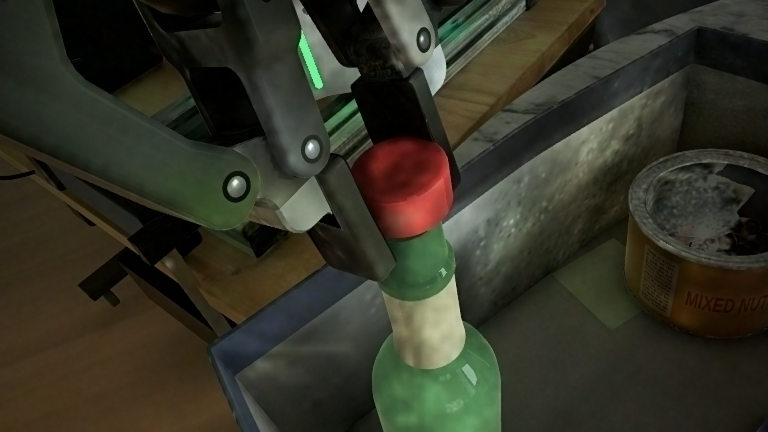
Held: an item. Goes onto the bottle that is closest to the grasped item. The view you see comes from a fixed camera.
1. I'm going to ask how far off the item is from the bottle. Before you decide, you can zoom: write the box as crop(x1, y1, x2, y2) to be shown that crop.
crop(350, 150, 520, 320)
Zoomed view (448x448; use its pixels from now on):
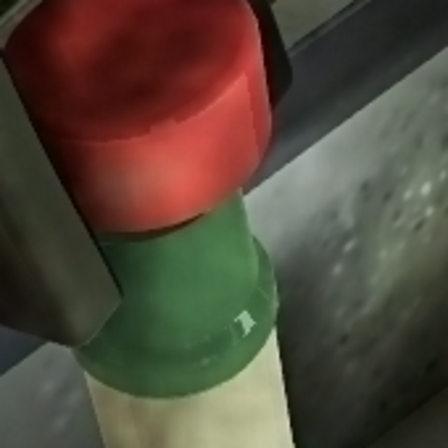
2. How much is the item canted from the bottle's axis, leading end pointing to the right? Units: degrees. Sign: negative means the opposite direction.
-1
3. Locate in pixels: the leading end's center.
[145, 138]
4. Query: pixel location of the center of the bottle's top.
[134, 170]
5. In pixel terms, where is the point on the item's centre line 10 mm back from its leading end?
[128, 66]
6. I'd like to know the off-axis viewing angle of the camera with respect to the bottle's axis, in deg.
48
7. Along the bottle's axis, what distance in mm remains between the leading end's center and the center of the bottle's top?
4 mm
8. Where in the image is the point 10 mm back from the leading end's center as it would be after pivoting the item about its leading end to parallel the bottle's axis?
[126, 64]
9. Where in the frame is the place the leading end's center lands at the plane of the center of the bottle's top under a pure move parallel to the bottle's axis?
[153, 167]
